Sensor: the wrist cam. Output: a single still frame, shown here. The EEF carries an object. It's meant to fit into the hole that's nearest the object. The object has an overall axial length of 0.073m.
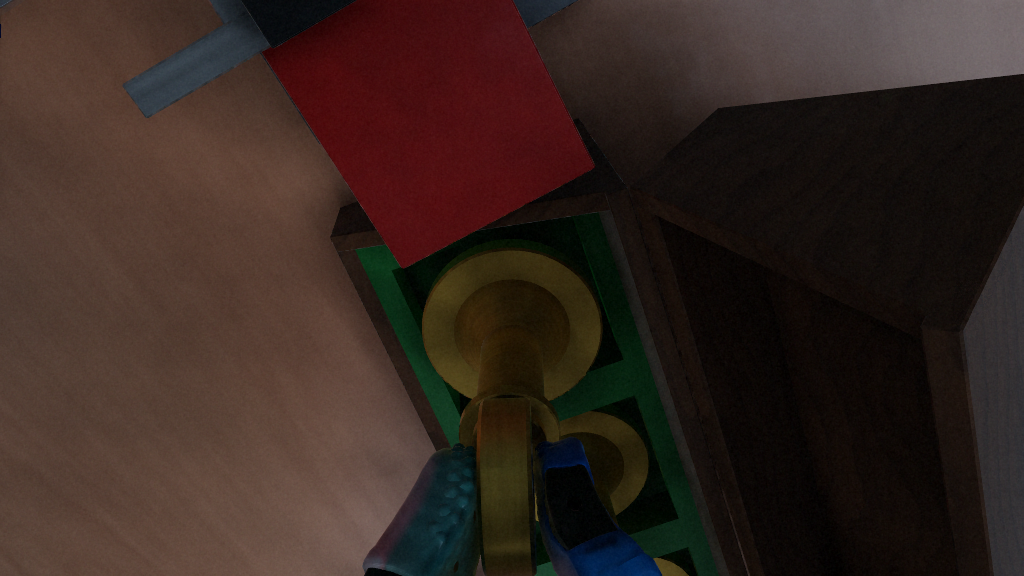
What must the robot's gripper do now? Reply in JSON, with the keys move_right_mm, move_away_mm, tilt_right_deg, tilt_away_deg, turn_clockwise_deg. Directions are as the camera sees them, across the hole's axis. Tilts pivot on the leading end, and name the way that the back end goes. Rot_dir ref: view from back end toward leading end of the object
{"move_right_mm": 0.1, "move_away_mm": 2.7, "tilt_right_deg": 5, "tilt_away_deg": 1, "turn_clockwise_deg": 0}
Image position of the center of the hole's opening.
(512, 316)
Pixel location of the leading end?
(512, 320)
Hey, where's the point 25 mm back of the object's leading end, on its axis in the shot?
(511, 376)
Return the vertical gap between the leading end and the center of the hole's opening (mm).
6.9
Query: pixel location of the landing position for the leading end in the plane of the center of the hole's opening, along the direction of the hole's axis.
(509, 306)
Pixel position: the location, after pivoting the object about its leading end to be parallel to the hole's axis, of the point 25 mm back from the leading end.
(522, 377)
